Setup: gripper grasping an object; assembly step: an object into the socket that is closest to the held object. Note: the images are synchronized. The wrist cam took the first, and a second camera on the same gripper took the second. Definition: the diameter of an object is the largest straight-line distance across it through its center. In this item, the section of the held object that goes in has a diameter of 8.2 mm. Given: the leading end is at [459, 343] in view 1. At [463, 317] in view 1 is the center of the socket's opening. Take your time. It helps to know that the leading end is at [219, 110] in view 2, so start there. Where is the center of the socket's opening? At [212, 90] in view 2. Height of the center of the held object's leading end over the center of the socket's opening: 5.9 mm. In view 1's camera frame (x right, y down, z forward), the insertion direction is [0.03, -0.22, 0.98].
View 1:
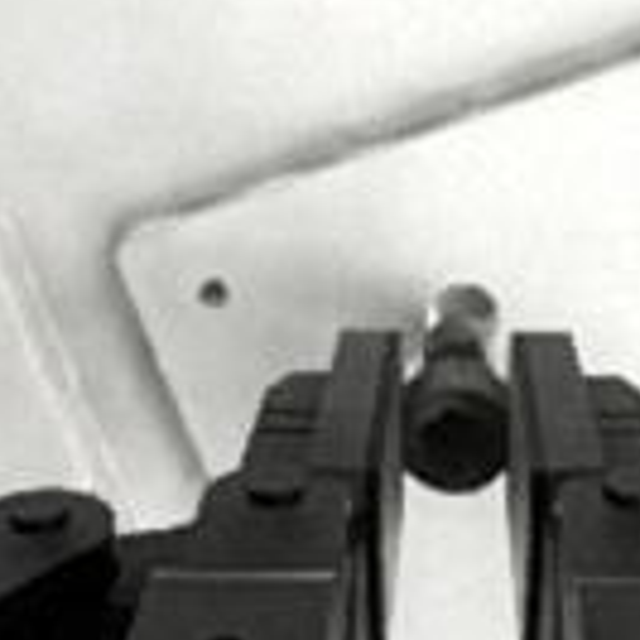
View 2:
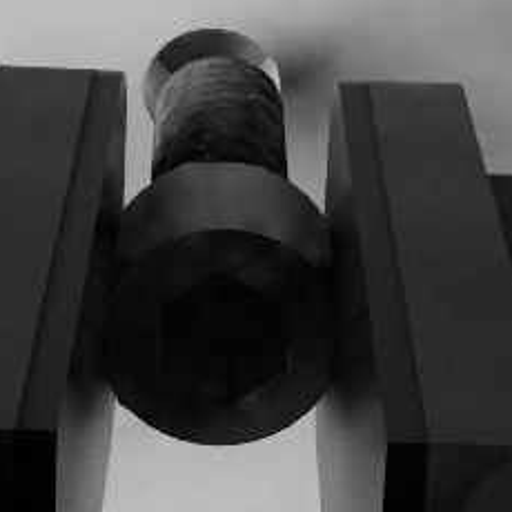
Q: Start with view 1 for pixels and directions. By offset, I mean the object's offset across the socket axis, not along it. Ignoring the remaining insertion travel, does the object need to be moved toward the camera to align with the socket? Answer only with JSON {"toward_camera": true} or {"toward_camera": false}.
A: {"toward_camera": true}
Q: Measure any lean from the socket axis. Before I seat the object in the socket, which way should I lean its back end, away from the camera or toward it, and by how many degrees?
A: Toward the camera, by 3 degrees.
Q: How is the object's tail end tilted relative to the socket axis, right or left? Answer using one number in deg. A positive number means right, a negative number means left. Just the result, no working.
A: 0
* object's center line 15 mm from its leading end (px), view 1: [457, 392]
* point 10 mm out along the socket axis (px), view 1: [462, 342]
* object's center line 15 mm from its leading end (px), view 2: [220, 220]
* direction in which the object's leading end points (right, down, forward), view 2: [-0.05, -0.27, 0.96]
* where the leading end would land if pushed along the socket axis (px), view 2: [219, 69]
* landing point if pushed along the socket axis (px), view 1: [460, 329]
